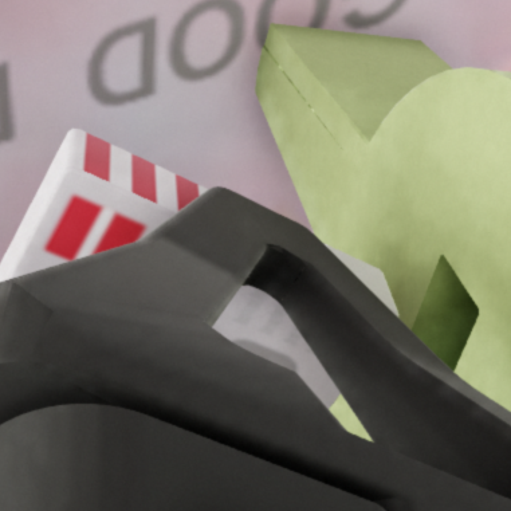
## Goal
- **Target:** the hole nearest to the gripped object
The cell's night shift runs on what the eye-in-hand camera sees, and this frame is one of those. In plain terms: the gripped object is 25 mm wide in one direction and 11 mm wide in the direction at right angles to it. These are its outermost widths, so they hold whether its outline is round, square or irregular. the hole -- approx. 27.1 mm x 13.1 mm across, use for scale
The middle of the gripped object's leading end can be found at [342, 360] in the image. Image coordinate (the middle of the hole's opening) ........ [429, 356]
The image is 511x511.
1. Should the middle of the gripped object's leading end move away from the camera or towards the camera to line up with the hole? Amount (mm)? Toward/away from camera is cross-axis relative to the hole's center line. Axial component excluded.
0.6 mm away
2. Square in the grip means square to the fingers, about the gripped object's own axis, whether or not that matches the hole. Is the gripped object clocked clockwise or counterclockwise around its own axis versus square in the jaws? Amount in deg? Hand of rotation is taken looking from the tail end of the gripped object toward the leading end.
1° counterclockwise
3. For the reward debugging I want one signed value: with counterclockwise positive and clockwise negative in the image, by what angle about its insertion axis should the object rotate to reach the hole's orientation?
-2°
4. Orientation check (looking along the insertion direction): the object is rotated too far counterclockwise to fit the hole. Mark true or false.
True
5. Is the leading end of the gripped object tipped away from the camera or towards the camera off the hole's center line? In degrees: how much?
5° away
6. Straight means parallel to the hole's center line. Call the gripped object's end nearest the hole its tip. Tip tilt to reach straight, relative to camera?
5° toward the camera.
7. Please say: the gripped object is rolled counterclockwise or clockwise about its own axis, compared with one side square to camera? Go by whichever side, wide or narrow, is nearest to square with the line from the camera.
Clockwise
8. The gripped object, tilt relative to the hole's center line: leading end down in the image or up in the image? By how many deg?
21° down
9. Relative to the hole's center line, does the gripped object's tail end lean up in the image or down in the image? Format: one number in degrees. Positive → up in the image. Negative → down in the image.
21
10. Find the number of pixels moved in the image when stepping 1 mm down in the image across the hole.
7.0
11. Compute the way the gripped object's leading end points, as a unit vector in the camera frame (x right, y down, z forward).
[0.85, 0.36, 0.38]
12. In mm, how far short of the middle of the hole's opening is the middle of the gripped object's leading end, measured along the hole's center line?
13.7 mm
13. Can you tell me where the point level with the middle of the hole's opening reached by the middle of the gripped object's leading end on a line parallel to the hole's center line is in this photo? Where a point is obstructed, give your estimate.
[431, 359]
